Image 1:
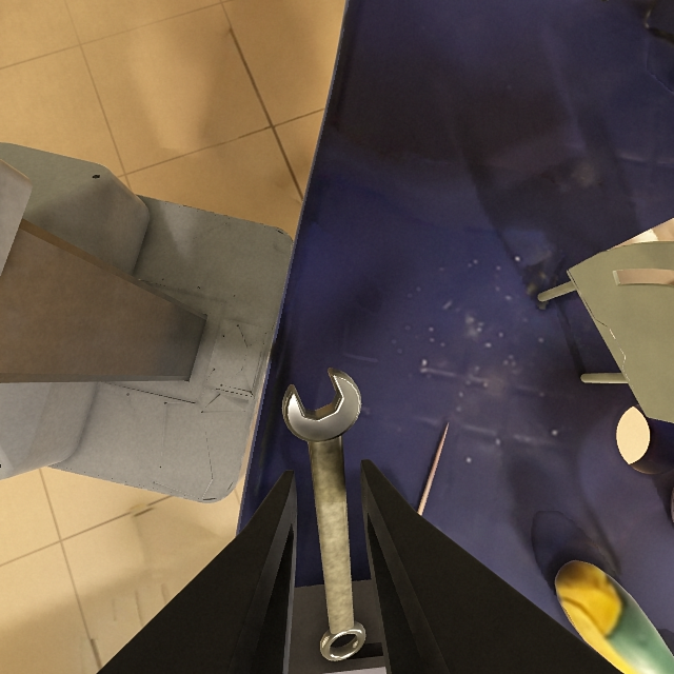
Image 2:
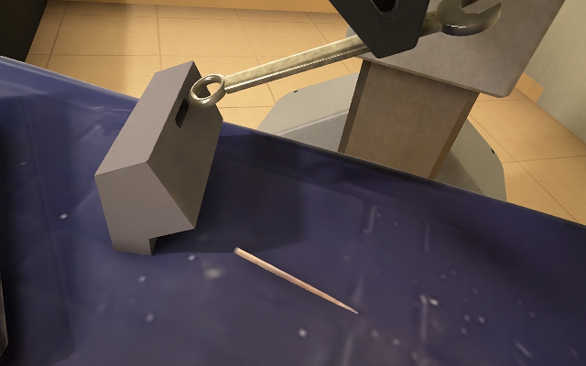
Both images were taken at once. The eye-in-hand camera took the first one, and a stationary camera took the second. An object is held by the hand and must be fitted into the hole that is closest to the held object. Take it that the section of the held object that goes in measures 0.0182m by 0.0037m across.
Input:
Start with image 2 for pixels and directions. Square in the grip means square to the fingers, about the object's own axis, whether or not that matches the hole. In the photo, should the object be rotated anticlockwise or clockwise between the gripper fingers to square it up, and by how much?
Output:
It should be rotated 13° clockwise between the fingers.
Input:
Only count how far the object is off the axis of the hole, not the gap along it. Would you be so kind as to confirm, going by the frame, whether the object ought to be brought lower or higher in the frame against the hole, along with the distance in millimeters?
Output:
Lower, 6 mm
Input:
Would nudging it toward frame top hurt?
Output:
Yes
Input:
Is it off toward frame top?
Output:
Yes
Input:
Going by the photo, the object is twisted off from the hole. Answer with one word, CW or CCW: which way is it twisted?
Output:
CCW
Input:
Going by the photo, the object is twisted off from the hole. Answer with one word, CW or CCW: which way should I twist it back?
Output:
CW
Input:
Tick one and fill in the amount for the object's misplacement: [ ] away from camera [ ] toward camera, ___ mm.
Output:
Away from camera, 7 mm
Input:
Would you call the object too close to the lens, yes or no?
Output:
No
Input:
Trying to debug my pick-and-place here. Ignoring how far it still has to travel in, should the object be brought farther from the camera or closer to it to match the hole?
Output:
Closer
